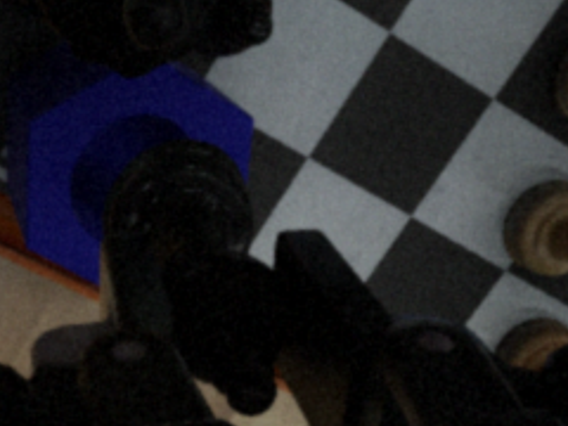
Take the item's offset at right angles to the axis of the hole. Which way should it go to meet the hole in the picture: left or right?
Right
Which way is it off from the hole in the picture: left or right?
Left
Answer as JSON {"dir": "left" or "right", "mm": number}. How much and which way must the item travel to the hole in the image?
{"dir": "right", "mm": 1.7}
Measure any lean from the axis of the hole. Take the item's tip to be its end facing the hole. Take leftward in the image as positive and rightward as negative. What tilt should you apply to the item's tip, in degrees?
5°
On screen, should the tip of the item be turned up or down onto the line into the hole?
down
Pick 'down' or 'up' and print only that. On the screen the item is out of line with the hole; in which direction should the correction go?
down
